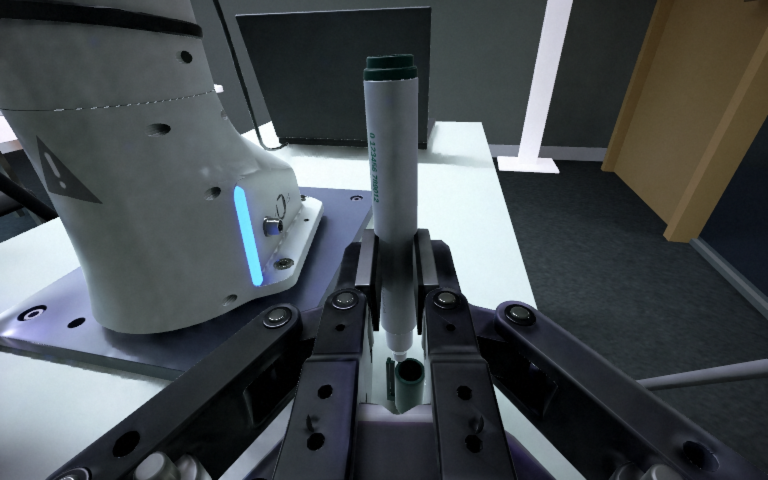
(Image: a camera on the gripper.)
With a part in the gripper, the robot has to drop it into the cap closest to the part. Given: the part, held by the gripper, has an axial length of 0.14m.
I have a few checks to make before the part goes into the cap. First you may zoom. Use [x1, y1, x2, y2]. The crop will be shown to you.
[320, 310, 450, 440]
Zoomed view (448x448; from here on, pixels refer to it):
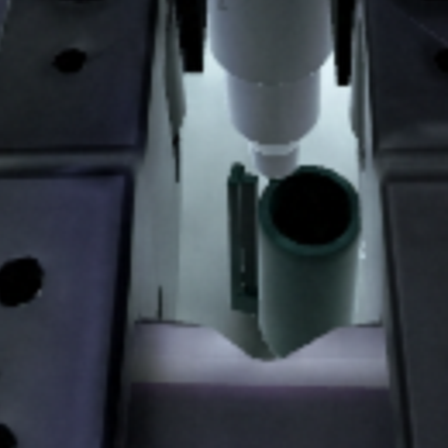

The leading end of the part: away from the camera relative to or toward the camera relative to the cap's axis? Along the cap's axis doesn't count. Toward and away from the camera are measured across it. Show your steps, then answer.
Lower end at (276, 177), cap at (310, 208)
Gap along the axis ≈ 16.5 mm
Pushed straight in, it lands at (276, 242)
Its miss has a component of 35.6 px toward the camera
Scale that way ≈ 5.46 px/mm
Offset = 35.6 / 5.46 = 6.5 mm
Answer: toward

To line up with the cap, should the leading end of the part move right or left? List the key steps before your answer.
Lower end at (276, 177), cap at (310, 208)
Gap along the axis ≈ 16.5 mm
Pushed straight in, it lands at (276, 242)
Its miss has a component of 33.9 px left
Scale that way ≈ 6.13 px/mm
Offset = 33.9 / 6.13 = 5.5 mm
Answer: right

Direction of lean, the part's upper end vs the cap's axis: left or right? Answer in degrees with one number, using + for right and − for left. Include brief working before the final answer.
Lower end at (276, 177)
30 mm back along its center line: (271, 36)
If it were straight, that would be at (274, 37)
The difference has a component of 2.9 px left
At about 7.22 px/mm, that's 2.9 / 7.22 = 0.4 mm
Its upper end leans asin(0.4 / 30) = 1° that way, so its lower end points right
Answer: -1

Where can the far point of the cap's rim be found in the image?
(310, 172)

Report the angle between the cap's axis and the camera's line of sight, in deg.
36 degrees

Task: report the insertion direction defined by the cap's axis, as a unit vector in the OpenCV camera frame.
[0.03, 0.85, 0.53]

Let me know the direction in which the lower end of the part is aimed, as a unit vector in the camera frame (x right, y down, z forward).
[0.05, 0.85, 0.52]
